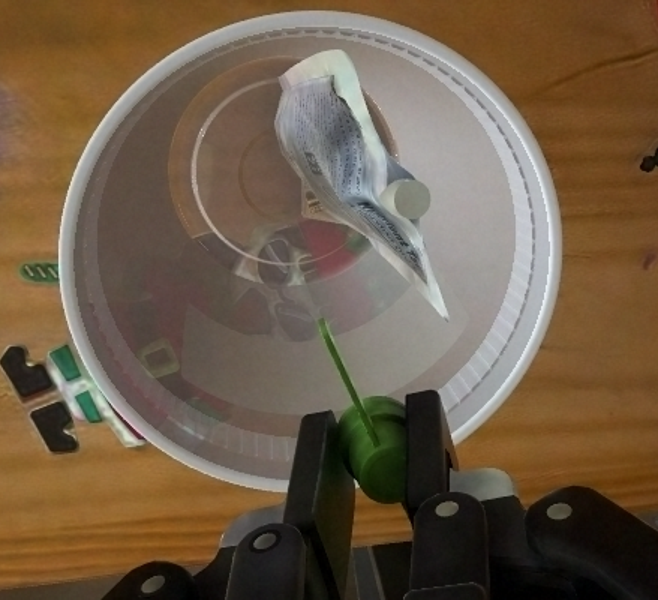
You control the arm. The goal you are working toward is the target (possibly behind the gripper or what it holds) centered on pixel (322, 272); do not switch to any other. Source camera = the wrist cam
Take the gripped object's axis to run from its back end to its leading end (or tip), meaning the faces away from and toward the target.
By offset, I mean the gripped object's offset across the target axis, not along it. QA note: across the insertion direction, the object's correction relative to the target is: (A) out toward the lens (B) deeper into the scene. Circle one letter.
A
